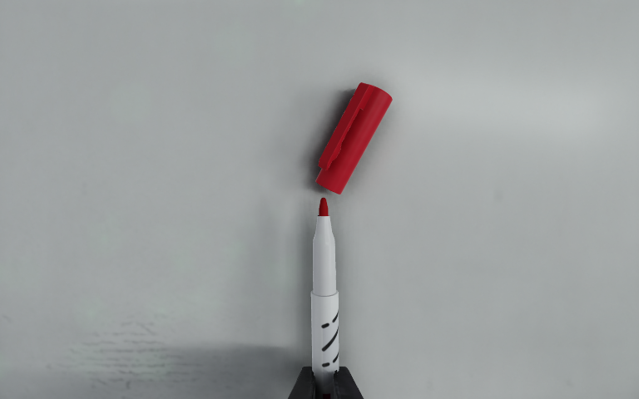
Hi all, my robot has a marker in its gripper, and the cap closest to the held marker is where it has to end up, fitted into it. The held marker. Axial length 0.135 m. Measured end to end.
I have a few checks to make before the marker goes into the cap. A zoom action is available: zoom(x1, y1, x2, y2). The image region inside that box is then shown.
zoom(250, 180, 360, 290)
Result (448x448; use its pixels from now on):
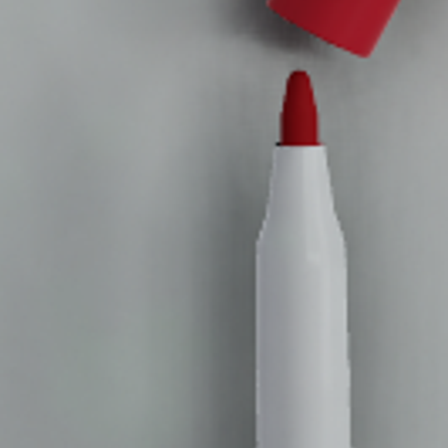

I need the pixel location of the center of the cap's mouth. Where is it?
(317, 31)

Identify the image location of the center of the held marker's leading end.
(298, 69)

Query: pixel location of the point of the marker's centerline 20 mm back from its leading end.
(301, 290)

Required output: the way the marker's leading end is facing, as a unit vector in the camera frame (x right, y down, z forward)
[-0.01, -0.99, -0.10]

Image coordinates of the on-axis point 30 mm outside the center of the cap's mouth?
(173, 311)

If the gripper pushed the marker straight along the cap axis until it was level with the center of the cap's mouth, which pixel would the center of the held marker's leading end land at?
(315, 37)

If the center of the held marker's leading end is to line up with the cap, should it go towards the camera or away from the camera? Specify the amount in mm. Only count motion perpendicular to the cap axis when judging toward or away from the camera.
Can't tell exactly from this view: somewhere between 3 mm towards and 14 mm away. A closer look or another angle would help.

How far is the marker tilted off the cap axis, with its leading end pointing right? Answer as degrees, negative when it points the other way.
-28
